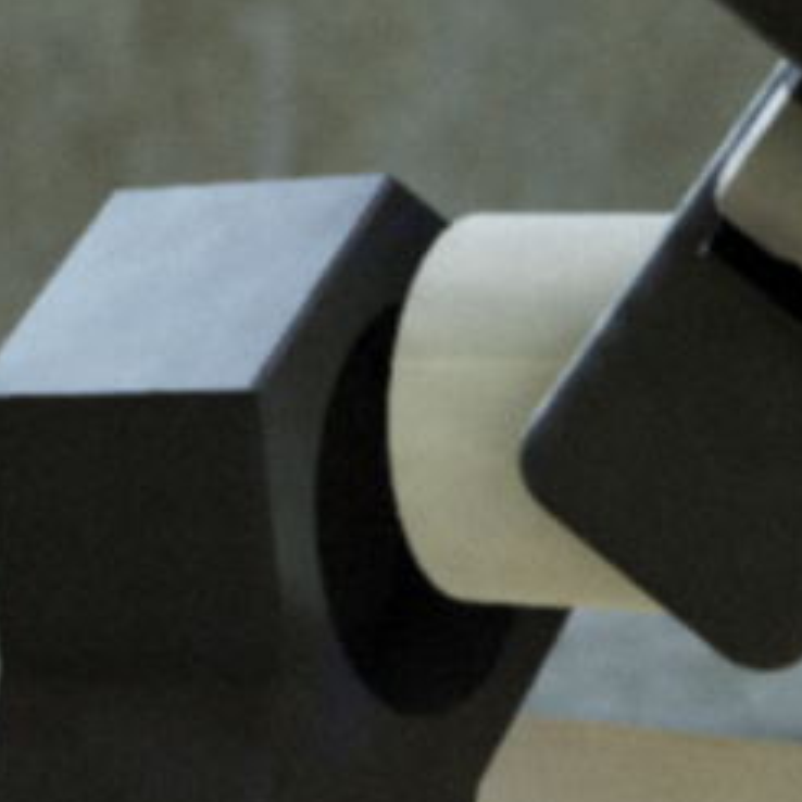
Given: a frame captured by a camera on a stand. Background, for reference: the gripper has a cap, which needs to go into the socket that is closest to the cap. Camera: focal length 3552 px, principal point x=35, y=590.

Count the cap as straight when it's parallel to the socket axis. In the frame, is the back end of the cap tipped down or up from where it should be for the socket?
down
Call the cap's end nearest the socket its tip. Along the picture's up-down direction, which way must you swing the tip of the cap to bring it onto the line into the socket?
Downward
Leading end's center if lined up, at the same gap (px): x=522, y=506
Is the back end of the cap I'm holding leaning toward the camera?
No.
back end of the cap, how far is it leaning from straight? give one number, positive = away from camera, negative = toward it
+4°
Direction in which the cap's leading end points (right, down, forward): [-0.84, -0.06, 0.54]
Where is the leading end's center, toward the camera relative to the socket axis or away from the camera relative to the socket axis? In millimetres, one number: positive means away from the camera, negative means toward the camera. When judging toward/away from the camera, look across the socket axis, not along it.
-6.2
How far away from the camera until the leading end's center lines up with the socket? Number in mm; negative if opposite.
6.2
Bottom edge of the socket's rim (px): x=429, y=719
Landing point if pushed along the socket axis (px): x=381, y=409
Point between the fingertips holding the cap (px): x=734, y=481
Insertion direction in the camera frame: [-0.80, -0.01, 0.60]
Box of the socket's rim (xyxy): [314, 293, 530, 717]
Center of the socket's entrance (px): x=428, y=506
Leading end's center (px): x=477, y=407
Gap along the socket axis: 7.5 mm
